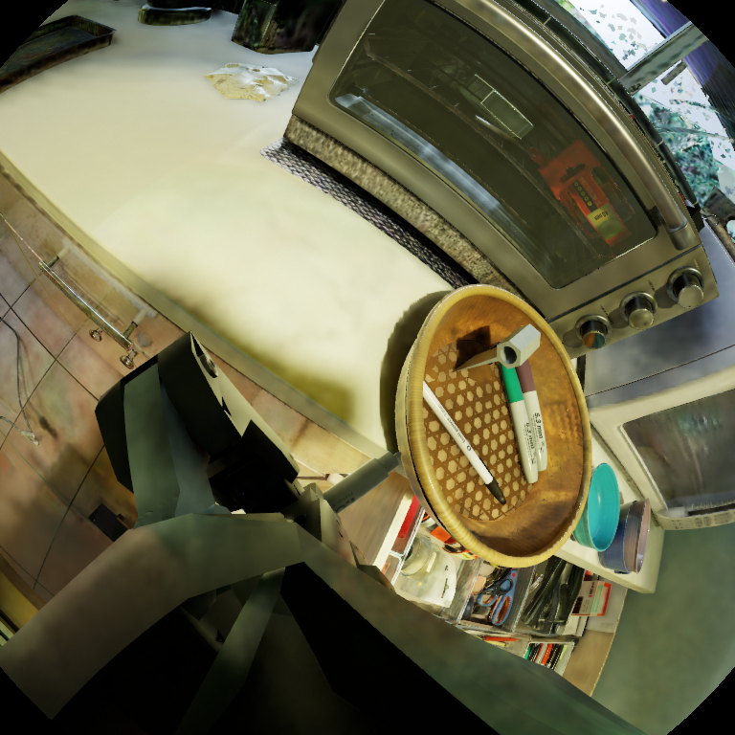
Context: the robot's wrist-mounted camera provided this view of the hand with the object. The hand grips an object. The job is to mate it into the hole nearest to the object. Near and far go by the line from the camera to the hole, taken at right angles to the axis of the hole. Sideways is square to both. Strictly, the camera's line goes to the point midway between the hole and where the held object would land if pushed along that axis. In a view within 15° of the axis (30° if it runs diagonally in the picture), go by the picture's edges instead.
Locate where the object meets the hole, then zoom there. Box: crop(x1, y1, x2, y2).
crop(280, 250, 550, 520)
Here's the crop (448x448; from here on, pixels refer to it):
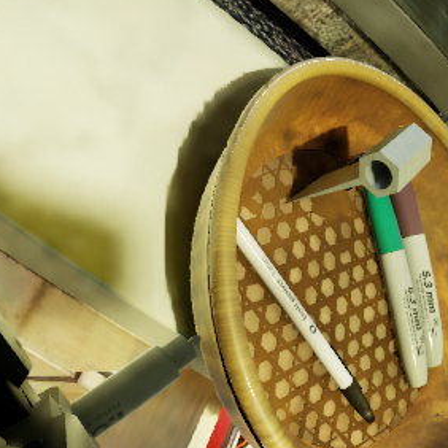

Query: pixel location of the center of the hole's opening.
[378, 175]

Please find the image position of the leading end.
[200, 336]

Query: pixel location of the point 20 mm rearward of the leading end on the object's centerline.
[147, 374]

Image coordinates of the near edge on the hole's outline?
[388, 166]

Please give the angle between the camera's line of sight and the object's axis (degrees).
69

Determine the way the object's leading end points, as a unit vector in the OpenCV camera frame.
[0.79, -0.45, 0.41]

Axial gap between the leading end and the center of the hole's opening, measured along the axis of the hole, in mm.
129 mm

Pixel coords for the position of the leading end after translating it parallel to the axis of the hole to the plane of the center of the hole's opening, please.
[392, 174]

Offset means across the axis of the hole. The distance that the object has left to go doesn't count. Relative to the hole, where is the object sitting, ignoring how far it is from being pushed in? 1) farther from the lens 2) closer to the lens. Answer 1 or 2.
2

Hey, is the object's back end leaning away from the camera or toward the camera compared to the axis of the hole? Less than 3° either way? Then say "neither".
away

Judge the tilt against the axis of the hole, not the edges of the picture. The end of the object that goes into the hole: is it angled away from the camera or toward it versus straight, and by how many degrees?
Toward the camera, 8°
